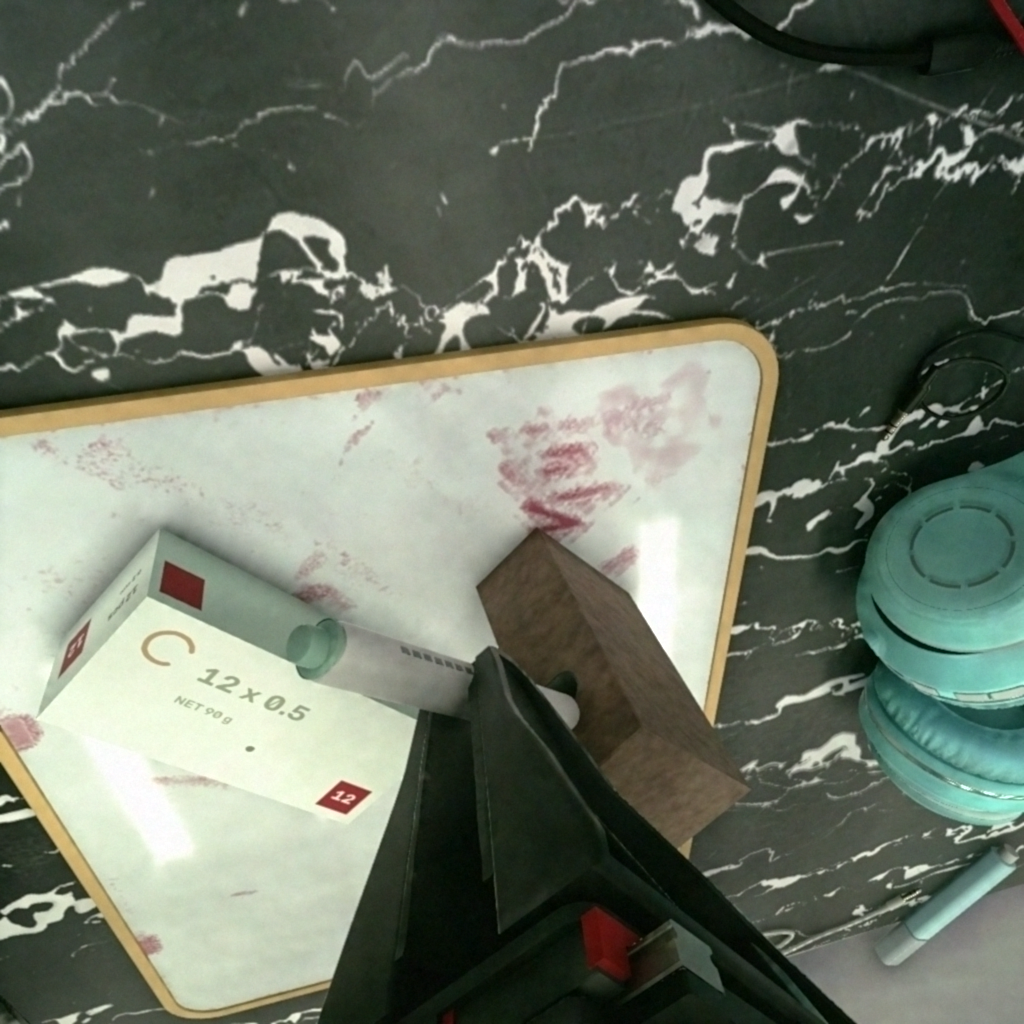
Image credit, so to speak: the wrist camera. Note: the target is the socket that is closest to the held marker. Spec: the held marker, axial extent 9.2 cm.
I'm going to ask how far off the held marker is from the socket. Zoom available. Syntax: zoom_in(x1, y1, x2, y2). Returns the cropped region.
zoom_in(480, 630, 650, 800)
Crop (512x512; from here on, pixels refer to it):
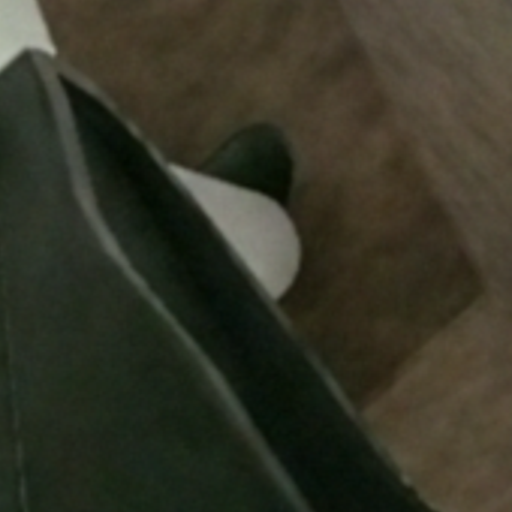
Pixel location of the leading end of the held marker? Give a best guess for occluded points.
[245, 266]
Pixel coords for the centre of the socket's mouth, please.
[234, 196]
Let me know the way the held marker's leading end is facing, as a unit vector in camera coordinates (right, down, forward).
[0.59, 0.35, 0.73]
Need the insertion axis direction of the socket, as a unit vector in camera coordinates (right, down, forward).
[0.68, 0.48, 0.55]
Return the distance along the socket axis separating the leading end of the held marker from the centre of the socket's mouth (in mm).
2 mm
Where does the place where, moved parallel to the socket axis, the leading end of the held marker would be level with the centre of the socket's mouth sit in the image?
[262, 275]
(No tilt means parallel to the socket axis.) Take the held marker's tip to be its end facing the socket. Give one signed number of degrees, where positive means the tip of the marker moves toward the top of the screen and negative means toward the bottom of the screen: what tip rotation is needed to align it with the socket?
-6
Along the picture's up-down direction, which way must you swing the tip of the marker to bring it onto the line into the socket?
Downward
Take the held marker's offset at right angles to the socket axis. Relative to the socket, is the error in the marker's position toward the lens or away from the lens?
Toward the lens
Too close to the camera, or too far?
Too close.
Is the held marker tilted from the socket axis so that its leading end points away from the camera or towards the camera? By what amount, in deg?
away, 12°
